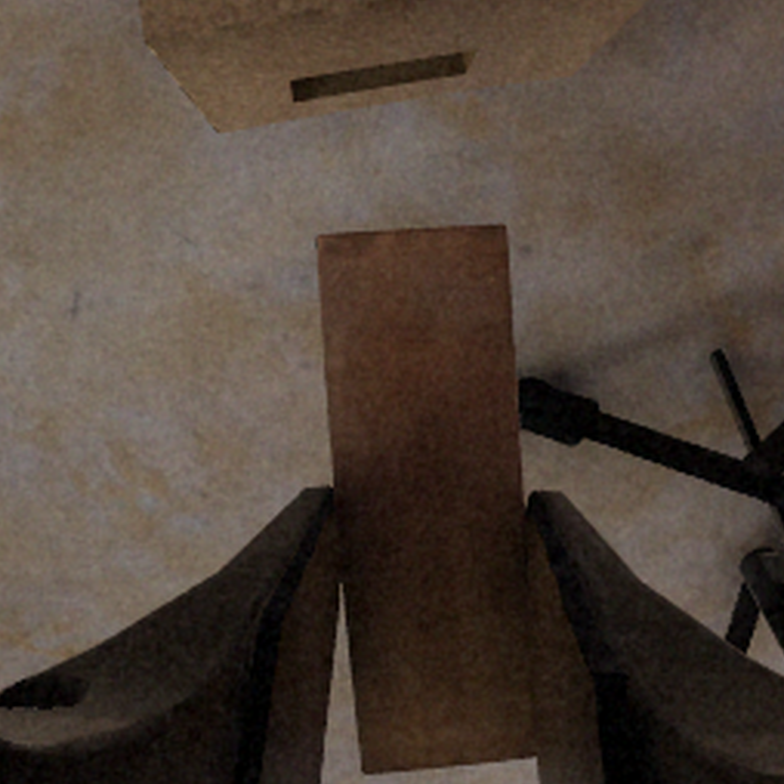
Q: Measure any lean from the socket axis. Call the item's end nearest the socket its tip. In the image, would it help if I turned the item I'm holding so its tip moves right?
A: No
